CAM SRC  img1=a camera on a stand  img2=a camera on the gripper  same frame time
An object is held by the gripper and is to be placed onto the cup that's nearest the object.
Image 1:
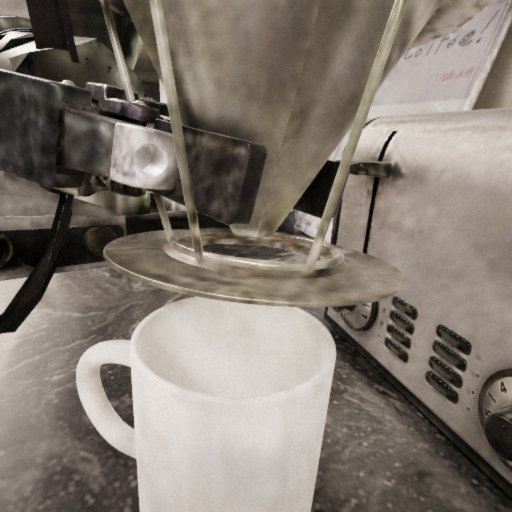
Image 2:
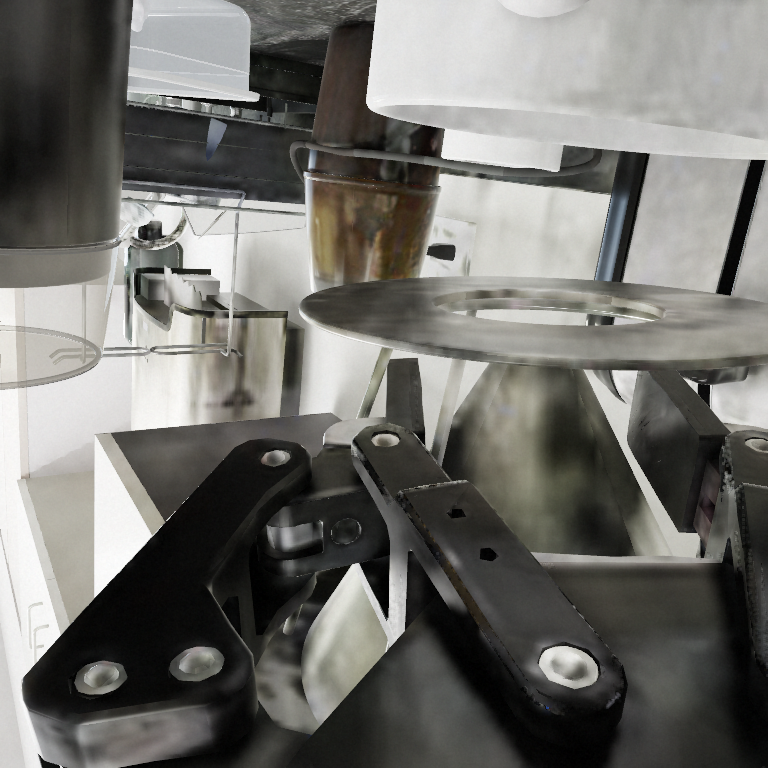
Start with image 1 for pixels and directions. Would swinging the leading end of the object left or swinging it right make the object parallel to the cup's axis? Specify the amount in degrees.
Right, 2°

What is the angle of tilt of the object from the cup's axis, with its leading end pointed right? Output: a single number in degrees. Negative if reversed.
-2

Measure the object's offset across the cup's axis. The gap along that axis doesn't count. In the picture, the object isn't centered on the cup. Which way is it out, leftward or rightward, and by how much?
Rightward, 6 mm

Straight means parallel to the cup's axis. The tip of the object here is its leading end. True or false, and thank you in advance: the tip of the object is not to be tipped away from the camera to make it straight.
False

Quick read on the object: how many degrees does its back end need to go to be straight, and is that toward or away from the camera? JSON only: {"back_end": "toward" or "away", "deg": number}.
{"back_end": "toward", "deg": 6}

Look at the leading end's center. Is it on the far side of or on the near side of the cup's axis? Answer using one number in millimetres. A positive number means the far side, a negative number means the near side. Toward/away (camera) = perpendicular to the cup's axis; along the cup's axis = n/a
-3

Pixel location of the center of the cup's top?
[235, 333]

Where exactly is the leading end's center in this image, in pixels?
[255, 257]

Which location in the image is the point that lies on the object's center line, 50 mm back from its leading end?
[270, 109]

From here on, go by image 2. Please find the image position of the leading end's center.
[546, 304]

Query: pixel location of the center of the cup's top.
[578, 134]

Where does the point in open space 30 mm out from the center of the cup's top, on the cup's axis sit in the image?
[549, 296]

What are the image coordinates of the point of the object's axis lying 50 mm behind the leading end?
[529, 527]

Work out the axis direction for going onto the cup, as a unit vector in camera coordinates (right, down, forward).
[0.11, -0.95, -0.29]

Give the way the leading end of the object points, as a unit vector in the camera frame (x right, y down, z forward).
[0.02, -0.97, -0.26]

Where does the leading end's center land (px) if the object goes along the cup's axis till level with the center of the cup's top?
[576, 136]

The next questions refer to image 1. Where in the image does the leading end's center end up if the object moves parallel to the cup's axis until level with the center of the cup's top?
[250, 337]
